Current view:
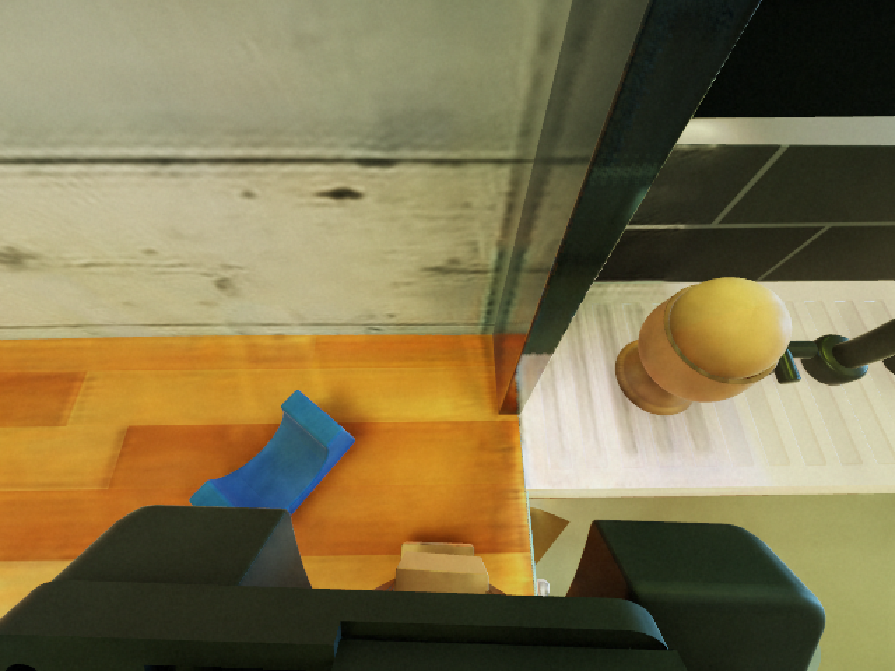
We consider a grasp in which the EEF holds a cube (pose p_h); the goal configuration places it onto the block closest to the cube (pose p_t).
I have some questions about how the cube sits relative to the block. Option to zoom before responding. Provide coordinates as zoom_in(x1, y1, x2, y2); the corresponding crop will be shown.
zoom_in(350, 471, 550, 671)
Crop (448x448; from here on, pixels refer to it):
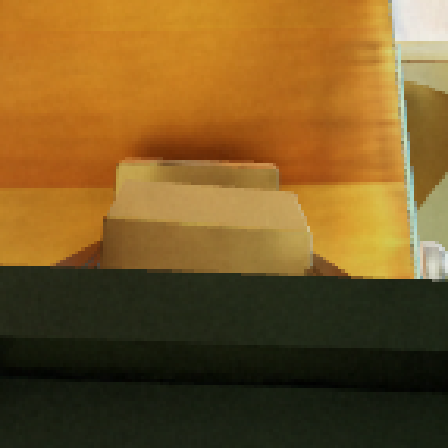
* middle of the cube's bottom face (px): (202, 283)
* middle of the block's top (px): (194, 257)
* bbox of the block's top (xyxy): [100, 161, 281, 360]
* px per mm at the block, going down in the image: 6.5
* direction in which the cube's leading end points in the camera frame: [-0.01, 0.33, 0.94]
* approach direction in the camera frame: [0.00, 0.42, 0.91]
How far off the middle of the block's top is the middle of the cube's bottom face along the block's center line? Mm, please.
Hard to tell from nearly end-on: about 8 to 28 mm. A side view would help.
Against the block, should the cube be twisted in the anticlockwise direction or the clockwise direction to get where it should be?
anticlockwise
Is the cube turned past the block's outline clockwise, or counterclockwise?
clockwise
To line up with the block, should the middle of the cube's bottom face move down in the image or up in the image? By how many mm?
up, 2 mm
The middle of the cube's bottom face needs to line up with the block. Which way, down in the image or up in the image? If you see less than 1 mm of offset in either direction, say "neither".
up
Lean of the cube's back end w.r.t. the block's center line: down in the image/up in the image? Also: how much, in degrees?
Can't tell exactly from this view: somewhere between 17.0° up and 12.0° down. A closer look or another angle would help.
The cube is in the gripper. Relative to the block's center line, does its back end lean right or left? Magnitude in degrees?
Hard to tell from this view: somewhere between 12.0° left and 16.0° right. A closer look or another angle would help.
